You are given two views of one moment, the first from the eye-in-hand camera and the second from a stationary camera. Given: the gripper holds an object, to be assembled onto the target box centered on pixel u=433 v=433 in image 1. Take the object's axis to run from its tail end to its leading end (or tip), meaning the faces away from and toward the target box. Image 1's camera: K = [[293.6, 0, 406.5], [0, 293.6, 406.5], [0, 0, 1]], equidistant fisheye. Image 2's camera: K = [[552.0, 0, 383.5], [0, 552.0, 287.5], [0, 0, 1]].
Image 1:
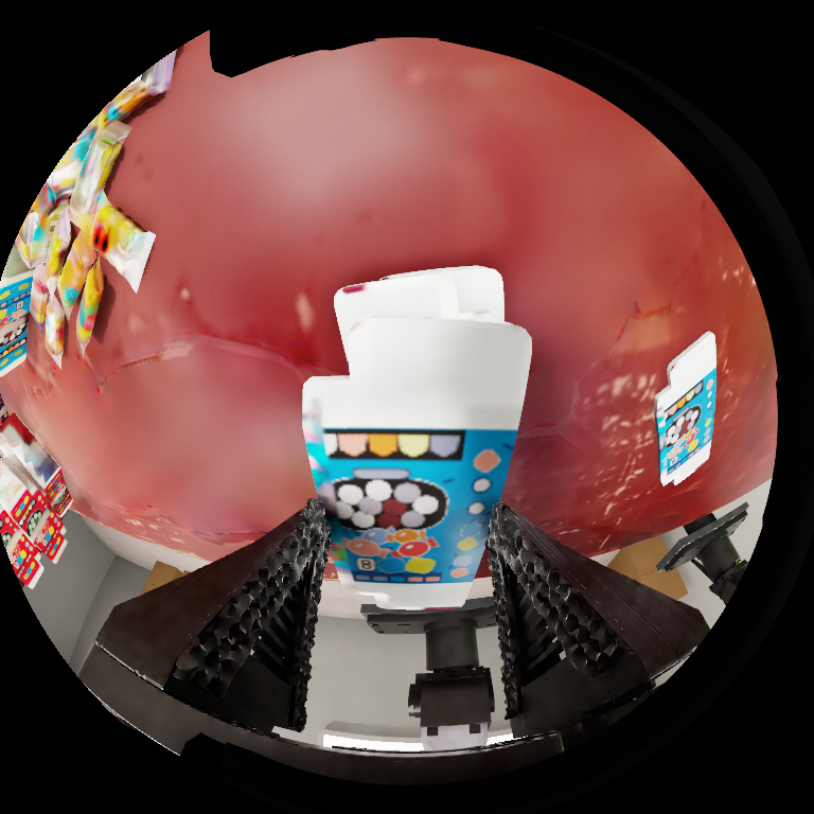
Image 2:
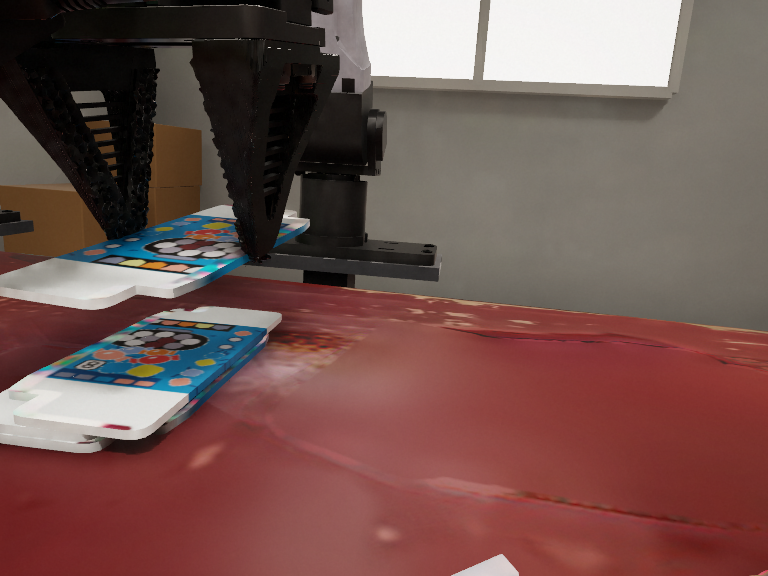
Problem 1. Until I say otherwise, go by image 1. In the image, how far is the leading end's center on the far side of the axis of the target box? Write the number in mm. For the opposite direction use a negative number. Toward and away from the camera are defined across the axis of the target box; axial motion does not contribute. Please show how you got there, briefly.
Image 1: leading end at [407, 520], target box at [433, 433]
Image 2: leading end at [195, 247], target box at [165, 348]
Let g be the gap along the axis, d the offset away from image 1's camera, and s the offset to the right in image 1
s ≈ -11.3 mm
In image 1 it looks 29.7 mm out along the axis: 0.62 g + 0.78 d + 0.05 s = 29.7
In image 2 it looks 39.7 mm out along the axis: 0.95 g + 0.27 d + 0.18 s = 39.7
Solving: g = 42.5 mm, d = 5.0 mm
=> 5.0

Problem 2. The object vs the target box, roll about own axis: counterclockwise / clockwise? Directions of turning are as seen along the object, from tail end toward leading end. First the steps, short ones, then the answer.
Across its leading end, its midline runs from [324, 516] to [491, 519]
Matched to the target box, that would run from [327, 524] to [492, 510]
So it's rolled about 9° clockwise
=> Clockwise

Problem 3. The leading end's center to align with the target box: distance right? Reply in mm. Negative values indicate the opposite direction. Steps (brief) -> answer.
Leading end at [407, 520], target box at [433, 433]
Gap along the axis ≈ 42.7 mm
Pushed straight on, it lands at [408, 443]
Its miss has a component of 25.0 px left
Scale that way ≈ 2.22 px/mm
Offset = 25.0 / 2.22 = 11.3 mm
=> 11.3

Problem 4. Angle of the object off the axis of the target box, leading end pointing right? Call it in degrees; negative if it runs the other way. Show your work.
Leading end at [407, 520]
10 mm back along its center line: [407, 542]
If it were straight, that would be at [407, 544]
The difference has a component of 0.3 px right
At about 3.06 px/mm, that's 0.3 / 3.06 = 0.1 mm
Its tail end leans asin(0.1 / 10) = 1° that way, so its leading end points left
=> -1

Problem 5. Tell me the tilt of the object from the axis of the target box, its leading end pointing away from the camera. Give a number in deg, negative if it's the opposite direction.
7

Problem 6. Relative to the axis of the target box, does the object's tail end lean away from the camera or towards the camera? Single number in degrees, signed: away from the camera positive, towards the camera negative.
-7

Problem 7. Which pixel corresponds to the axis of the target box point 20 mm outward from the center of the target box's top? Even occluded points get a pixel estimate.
[436, 465]

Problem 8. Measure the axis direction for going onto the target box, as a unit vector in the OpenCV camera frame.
[0.01, -0.54, 0.84]

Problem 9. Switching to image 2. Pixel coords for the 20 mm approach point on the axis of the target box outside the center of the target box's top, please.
[164, 301]

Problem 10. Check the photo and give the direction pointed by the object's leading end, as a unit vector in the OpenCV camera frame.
[-0.03, 0.94, 0.34]

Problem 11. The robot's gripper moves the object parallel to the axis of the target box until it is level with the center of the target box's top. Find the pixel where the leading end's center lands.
[196, 347]

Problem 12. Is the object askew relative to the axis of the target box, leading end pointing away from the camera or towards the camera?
Away

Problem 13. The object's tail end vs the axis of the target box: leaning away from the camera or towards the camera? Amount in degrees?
Towards, 6 deg
